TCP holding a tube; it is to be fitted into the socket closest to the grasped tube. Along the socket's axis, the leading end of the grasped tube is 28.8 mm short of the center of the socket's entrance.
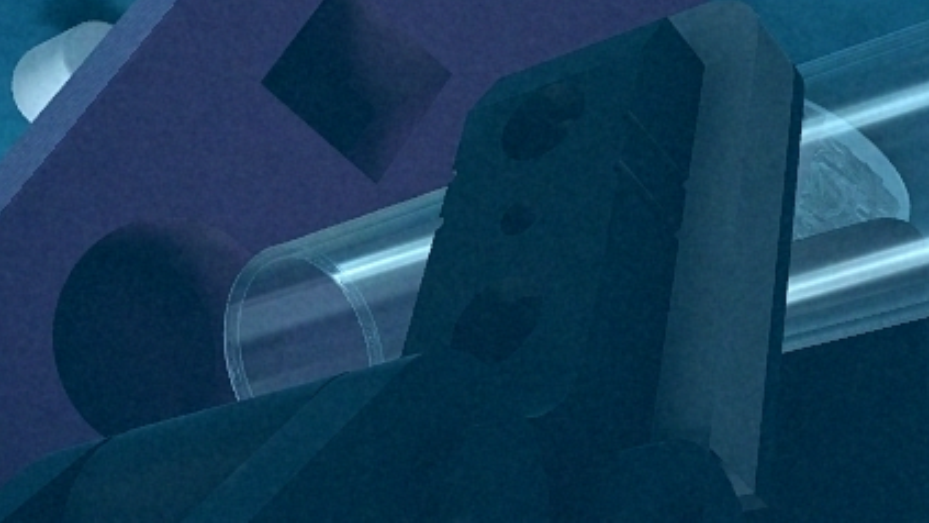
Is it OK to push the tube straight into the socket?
No. Swing the tube's tail end 23.9° closer to the camera, pivoting on its leading end. Move the tube 5 mm up in the image. Then push it straight in.
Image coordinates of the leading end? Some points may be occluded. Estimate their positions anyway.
[302, 355]
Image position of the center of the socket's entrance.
[173, 335]
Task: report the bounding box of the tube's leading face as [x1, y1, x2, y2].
[221, 246, 376, 468]
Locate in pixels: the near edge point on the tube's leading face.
[226, 378]
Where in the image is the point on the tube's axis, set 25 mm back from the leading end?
[529, 288]
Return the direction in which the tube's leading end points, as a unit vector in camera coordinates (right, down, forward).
[-0.81, 0.29, 0.50]
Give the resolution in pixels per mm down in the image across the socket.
9.7
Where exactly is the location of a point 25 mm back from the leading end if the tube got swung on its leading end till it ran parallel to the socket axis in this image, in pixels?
[440, 320]
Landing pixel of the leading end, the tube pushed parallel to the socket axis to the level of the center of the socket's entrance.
[184, 385]
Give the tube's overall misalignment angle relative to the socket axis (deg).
23.9
